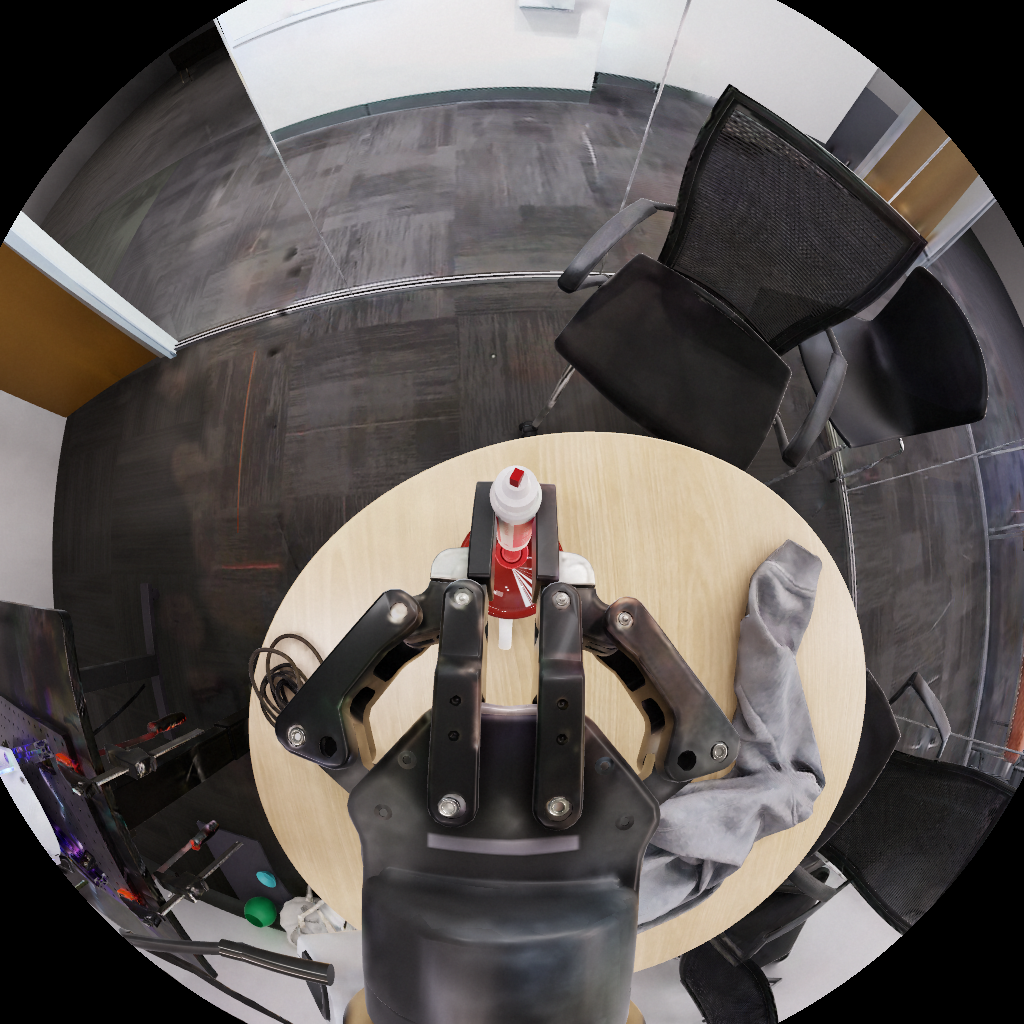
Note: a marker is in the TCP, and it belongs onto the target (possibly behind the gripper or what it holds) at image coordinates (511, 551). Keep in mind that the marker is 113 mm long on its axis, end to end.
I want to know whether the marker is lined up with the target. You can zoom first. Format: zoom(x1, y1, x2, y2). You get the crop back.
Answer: zoom(480, 500, 580, 600)
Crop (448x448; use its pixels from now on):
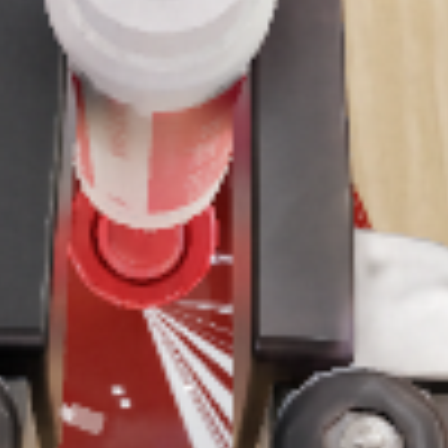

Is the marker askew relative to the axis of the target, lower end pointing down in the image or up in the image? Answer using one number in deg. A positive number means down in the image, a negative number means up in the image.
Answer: 3.5

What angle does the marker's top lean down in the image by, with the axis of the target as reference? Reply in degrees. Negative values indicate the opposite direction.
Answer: -3.5

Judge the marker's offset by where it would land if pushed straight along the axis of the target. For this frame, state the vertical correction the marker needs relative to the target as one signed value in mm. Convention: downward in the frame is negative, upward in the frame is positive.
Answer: -9.1 mm

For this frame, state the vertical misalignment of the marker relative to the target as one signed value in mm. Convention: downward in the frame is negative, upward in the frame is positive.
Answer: +9.1 mm

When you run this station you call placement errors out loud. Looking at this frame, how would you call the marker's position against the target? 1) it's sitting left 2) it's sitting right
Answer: 2

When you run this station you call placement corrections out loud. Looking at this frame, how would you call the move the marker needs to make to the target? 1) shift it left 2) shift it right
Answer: 1
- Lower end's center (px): (150, 155)
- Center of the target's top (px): (142, 231)
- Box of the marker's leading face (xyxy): [75, 82, 225, 230]
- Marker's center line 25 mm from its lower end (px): (152, 122)
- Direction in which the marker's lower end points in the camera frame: [0.00, 0.20, 0.98]
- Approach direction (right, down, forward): [-0.01, 0.14, 0.99]

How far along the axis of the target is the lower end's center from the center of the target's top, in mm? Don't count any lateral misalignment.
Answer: Unclear from nearly end-on: about 0 to 14 mm. A look from the side would settle it.
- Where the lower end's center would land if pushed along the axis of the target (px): (150, 157)
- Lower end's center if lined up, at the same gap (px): (142, 230)
